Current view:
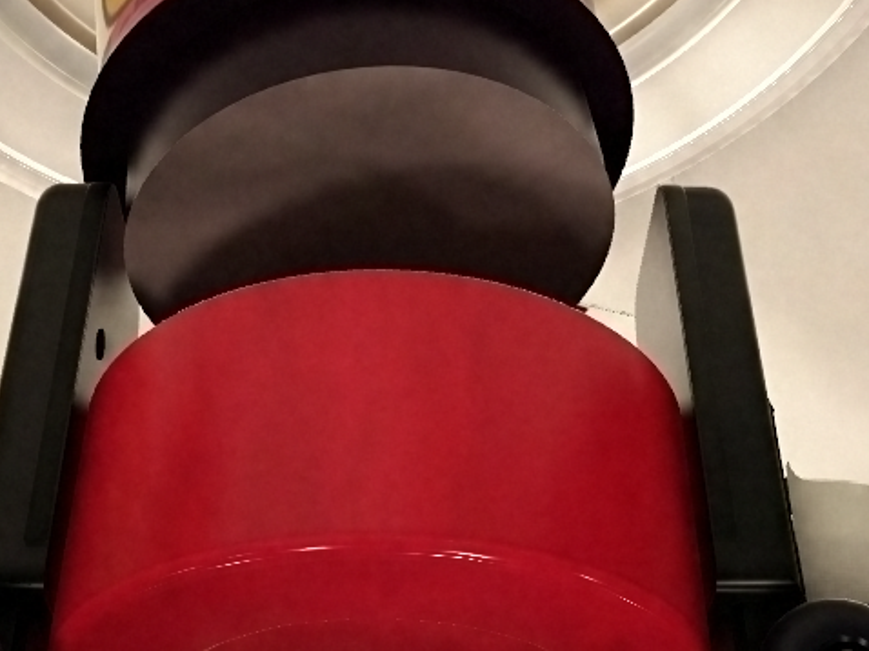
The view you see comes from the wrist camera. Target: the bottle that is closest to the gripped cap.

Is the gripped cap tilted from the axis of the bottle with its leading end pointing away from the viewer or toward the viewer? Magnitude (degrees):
toward, 3°
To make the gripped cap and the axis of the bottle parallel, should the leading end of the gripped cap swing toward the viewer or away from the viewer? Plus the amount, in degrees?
away, 3°
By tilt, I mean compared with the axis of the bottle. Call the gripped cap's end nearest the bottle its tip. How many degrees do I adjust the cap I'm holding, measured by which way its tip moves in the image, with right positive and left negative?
-7°
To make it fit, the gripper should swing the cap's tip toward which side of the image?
Left
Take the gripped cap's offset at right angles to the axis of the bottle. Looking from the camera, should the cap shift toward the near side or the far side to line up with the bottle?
Near side
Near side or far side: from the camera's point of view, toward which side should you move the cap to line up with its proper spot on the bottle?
Near side
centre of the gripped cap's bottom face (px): [385, 446]
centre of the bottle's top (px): [373, 250]
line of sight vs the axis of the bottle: 49°
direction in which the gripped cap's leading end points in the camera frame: [0.00, -0.73, 0.68]
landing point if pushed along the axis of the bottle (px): [372, 325]
